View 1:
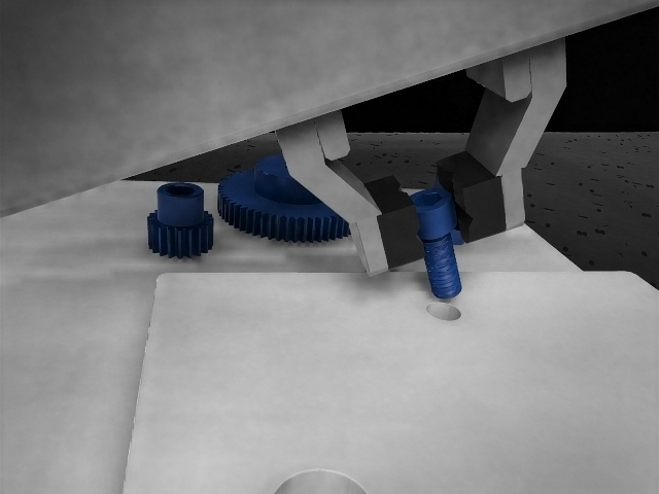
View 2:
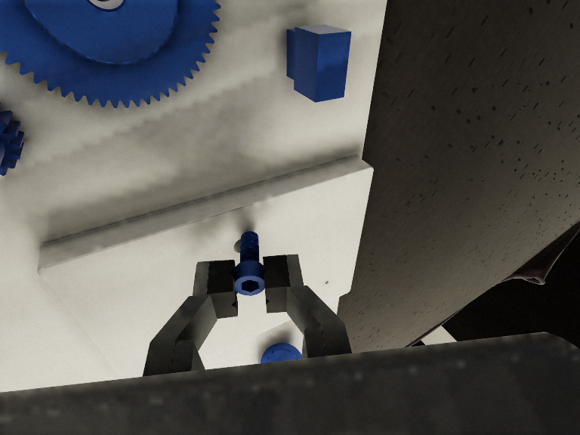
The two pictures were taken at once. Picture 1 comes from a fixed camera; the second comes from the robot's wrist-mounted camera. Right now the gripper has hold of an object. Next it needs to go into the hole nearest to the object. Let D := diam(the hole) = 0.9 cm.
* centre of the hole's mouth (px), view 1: (443, 310)
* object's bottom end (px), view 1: (446, 290)
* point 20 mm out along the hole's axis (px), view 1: (458, 243)
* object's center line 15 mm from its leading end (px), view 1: (436, 244)
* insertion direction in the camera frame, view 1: [-0.10, 0.90, 0.42]
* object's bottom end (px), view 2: (249, 237)
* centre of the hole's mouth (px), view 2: (243, 245)
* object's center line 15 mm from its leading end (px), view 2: (249, 260)
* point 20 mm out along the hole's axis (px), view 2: (259, 274)
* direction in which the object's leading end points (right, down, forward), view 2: [-0.10, -0.63, 0.77]
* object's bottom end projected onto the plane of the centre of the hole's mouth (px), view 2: (247, 233)
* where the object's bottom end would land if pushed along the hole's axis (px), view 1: (445, 298)
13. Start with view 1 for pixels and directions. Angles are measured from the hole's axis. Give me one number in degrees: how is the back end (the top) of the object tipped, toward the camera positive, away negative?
+10°
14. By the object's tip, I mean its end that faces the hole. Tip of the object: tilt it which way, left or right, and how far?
20° to the left
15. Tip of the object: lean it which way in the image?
Left
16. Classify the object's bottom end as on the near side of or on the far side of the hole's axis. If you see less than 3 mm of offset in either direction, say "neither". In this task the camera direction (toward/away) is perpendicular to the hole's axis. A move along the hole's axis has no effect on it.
far side
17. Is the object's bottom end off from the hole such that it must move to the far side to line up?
no
